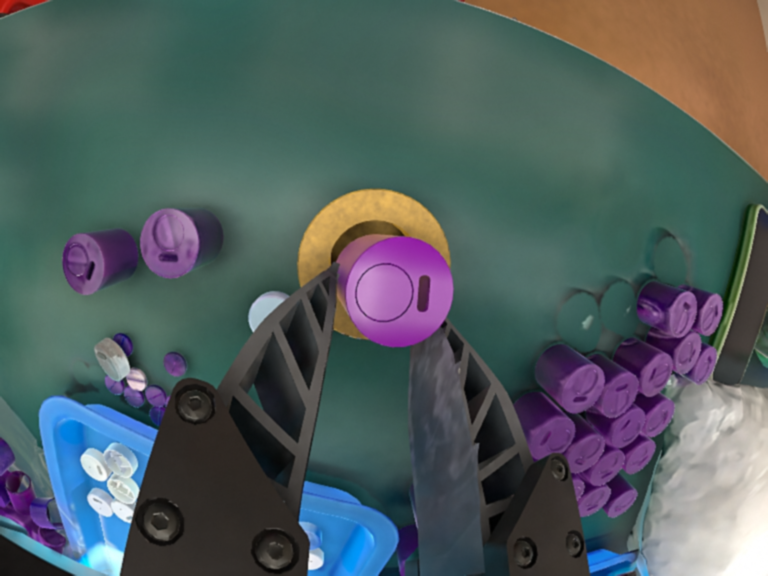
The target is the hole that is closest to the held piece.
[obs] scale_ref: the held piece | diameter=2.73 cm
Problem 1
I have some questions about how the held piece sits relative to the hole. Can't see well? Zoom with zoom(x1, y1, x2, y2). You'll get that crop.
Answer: zoom(290, 150, 490, 350)
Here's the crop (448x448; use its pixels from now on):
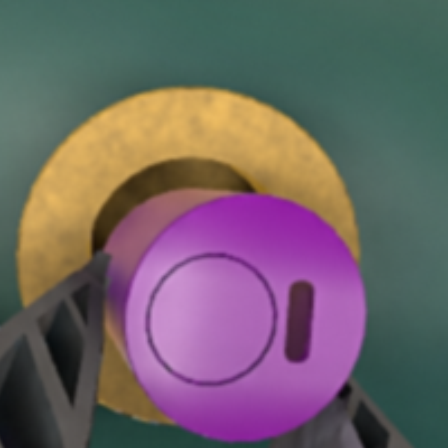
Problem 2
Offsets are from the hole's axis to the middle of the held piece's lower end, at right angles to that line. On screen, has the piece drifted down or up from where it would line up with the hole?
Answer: Down
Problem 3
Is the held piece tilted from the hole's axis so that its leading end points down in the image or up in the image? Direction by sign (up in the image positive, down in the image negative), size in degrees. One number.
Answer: -3
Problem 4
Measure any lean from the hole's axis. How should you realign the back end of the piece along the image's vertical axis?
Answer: Tilt it down
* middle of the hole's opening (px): (191, 262)
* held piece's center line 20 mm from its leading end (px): (227, 306)
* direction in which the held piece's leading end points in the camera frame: [-0.23, -0.16, 0.96]
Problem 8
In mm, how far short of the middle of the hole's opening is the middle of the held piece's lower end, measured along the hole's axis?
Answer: Can't tell exactly from nearly end-on: probably 0 to 13 mm. A look from the side would help.
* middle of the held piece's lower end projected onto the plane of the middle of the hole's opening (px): (188, 277)
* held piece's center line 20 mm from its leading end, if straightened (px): (204, 315)
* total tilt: 8°
